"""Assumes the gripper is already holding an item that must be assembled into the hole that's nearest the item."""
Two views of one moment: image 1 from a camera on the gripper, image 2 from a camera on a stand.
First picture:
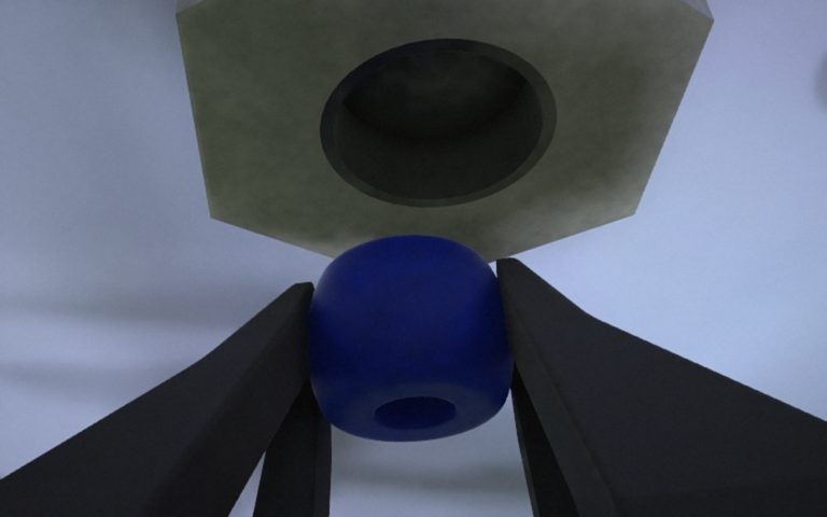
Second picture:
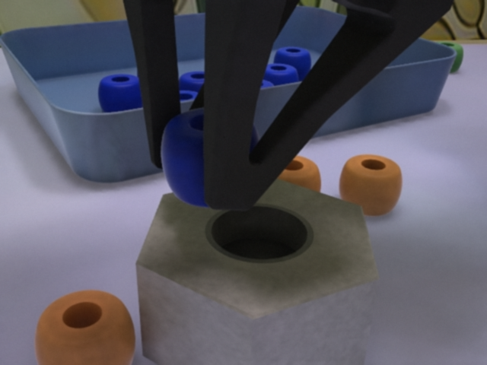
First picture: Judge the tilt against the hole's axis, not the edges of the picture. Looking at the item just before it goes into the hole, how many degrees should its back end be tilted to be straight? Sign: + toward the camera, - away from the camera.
+5°
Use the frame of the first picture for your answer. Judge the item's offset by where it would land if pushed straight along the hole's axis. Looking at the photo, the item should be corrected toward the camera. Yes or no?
Yes
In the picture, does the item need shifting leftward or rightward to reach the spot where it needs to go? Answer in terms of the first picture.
It needs shifting rightward.
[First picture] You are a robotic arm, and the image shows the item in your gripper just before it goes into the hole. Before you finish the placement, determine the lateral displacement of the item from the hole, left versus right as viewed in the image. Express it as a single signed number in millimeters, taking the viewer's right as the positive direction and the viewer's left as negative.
-6.7 mm
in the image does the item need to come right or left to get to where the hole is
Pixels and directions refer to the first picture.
right
